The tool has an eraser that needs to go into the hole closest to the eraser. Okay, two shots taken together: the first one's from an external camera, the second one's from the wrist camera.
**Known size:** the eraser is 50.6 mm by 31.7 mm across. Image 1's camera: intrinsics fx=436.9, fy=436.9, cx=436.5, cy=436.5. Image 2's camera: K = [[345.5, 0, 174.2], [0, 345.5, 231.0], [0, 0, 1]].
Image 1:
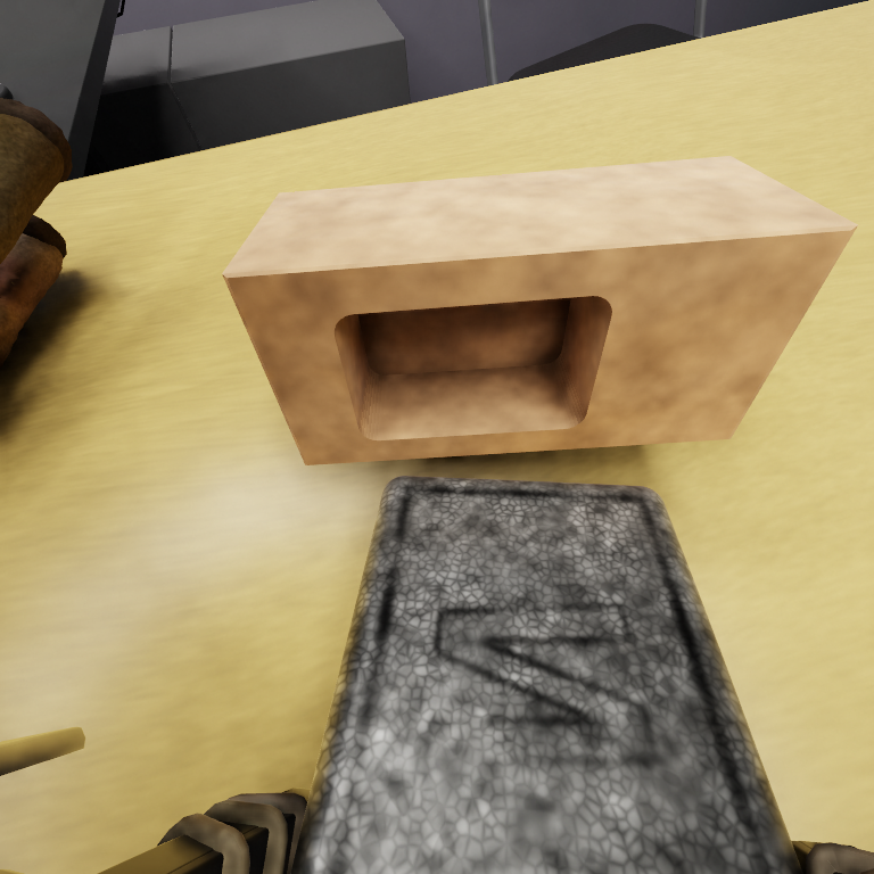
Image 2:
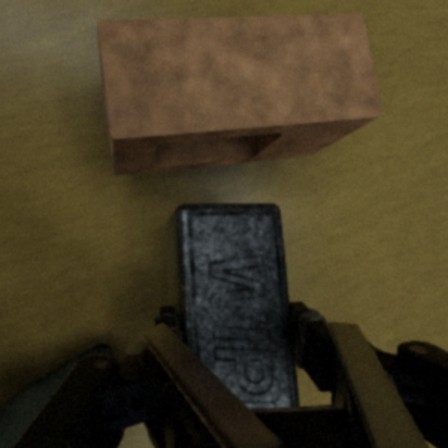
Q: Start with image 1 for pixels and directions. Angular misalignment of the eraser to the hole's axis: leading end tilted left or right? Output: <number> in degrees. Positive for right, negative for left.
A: 5
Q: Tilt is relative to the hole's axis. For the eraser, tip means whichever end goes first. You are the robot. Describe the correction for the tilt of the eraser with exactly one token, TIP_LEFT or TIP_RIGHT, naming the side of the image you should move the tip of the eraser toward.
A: TIP_LEFT
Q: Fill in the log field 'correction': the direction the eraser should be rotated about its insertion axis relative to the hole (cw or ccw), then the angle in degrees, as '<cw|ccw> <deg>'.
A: ccw 2
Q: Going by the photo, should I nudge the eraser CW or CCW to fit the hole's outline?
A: Nudge it 2° CCW.
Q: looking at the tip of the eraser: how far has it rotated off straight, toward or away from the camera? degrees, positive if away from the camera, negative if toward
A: +5°
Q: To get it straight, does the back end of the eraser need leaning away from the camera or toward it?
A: Away from the camera
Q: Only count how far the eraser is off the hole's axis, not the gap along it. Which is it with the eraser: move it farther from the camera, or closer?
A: Move it closer to the camera, 20.7 mm.
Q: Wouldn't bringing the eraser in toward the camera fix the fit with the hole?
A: Yes
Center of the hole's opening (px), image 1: (471, 378)
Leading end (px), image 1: (511, 523)
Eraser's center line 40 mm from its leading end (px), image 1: (523, 761)
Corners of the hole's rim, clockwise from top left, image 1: (327, 315), (616, 294), (584, 427), (362, 441)
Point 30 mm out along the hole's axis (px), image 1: (486, 494)
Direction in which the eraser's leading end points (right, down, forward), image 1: [0.09, -0.67, 0.74]
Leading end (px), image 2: (220, 209)
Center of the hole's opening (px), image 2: (211, 151)
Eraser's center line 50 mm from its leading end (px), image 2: (227, 313)
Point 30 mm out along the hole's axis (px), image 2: (222, 219)
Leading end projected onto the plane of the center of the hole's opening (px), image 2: (212, 163)
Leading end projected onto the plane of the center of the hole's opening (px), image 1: (498, 442)
